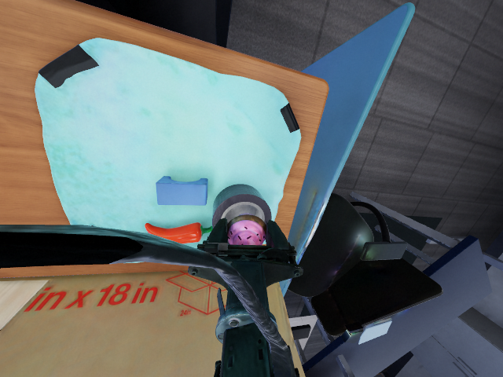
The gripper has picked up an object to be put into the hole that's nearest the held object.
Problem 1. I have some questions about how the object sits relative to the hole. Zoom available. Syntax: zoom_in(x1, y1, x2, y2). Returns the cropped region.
zoom_in(190, 180, 290, 280)
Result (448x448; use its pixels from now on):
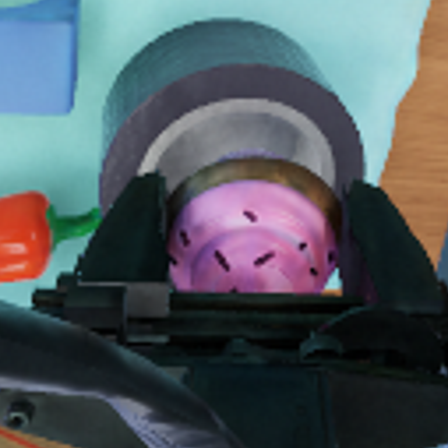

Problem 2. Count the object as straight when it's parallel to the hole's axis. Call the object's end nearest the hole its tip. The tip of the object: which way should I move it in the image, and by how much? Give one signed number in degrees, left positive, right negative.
9°

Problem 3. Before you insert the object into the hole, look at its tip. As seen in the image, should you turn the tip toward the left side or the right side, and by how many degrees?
The left side, 9 degrees
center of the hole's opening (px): (237, 188)
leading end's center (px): (250, 189)
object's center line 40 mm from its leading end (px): (252, 280)
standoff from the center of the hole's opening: 0.26 cm
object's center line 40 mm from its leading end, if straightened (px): (278, 276)
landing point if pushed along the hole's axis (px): (249, 185)
